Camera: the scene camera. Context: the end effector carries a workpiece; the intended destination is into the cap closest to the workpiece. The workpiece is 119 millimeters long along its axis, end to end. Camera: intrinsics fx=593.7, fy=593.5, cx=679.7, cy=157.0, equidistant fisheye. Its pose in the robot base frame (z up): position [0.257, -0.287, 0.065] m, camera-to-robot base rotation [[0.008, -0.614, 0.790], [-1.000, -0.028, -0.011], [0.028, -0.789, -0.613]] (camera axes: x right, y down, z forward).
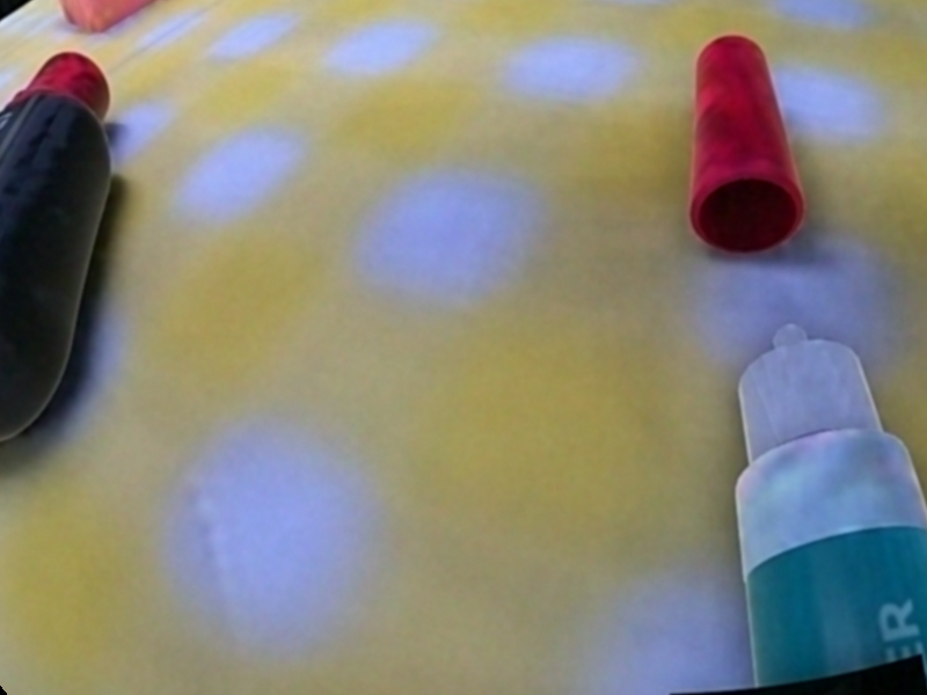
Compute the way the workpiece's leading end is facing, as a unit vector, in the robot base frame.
[0.99, 0.05, -0.13]

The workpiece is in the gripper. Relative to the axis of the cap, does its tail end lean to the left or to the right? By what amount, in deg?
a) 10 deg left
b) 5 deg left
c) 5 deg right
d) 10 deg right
c

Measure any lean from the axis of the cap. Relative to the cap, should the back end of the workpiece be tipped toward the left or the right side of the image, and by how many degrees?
Toward the left side, 5 degrees

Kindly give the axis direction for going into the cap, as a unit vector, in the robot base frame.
[1.00, 0.00, 0.00]

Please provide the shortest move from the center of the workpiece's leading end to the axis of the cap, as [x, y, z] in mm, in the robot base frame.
[0.0, 2.2, -4.9]

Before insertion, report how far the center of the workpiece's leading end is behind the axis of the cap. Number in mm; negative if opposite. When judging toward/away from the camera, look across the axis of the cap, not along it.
-4.3

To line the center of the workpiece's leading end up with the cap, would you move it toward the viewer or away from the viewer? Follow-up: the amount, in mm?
away, 4.3 mm

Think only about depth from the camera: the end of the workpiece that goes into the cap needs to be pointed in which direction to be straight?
Toward the camera

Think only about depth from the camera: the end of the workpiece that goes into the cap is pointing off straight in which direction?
Away from the camera

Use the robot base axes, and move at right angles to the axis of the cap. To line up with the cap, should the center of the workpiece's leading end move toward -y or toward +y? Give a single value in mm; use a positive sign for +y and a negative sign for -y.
2.2

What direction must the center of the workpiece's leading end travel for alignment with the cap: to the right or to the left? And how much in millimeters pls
left, 3.2 mm

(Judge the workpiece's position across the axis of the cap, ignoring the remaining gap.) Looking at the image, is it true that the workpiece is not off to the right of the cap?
No

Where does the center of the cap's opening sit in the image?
(747, 216)

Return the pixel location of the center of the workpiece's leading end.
(787, 328)

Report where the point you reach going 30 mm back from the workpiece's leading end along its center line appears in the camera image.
(849, 594)

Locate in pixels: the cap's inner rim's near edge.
(742, 179)

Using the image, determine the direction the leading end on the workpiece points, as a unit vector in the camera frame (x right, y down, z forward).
[-0.05, -0.50, 0.86]

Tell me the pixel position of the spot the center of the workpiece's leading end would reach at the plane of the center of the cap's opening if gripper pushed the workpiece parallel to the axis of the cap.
(767, 190)

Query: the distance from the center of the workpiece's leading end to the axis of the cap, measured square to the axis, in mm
5.3 mm
